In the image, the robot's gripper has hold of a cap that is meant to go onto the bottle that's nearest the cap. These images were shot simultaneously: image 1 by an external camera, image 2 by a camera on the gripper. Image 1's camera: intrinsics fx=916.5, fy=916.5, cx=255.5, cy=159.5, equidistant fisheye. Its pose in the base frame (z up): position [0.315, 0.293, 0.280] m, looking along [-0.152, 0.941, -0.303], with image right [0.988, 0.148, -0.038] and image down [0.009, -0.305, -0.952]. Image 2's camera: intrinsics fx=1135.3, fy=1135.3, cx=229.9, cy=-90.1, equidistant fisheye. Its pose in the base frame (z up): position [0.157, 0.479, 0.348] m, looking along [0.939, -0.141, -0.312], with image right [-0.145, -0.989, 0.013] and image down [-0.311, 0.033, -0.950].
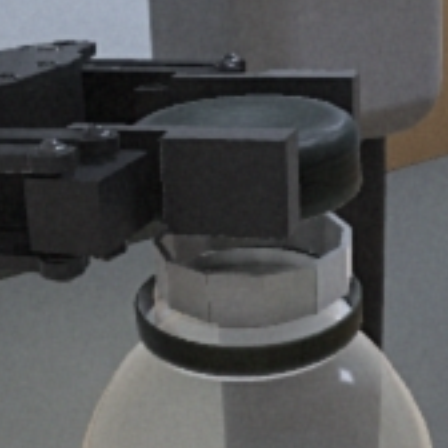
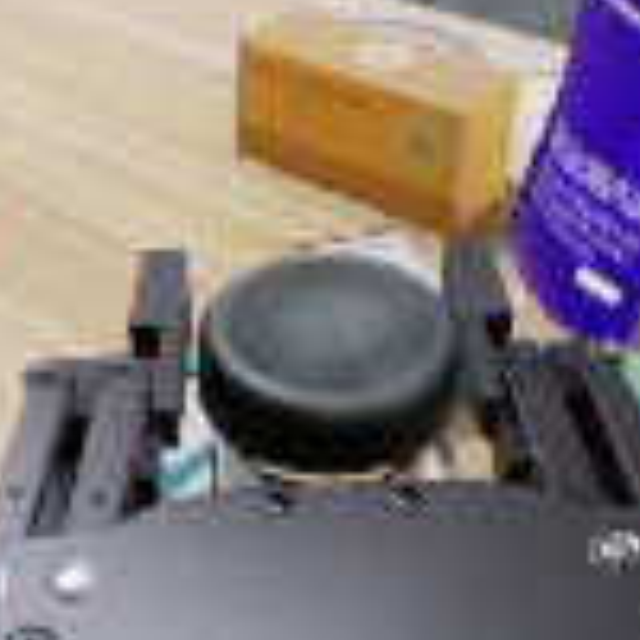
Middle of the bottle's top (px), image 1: x=252, y=234
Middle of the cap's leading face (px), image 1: x=243, y=188
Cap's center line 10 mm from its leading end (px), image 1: x=239, y=133
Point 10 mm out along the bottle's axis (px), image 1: x=250, y=181
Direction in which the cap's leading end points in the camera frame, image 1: [0.06, 0.96, 0.29]
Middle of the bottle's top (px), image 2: x=326, y=414
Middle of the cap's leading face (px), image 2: x=327, y=382
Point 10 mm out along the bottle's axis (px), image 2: x=330, y=369
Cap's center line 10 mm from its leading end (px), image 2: x=331, y=336
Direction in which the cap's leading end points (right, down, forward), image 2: [-0.01, 0.94, 0.34]
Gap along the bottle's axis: 8 mm
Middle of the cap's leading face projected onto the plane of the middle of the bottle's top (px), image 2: x=324, y=420
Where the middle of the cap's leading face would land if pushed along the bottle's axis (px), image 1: x=245, y=233

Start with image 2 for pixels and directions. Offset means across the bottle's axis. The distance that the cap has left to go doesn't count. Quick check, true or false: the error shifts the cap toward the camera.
True

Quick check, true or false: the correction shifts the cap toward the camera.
False

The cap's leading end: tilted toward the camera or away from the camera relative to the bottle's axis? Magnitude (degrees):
2° away

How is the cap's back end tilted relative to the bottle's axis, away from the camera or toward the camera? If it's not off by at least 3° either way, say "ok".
ok
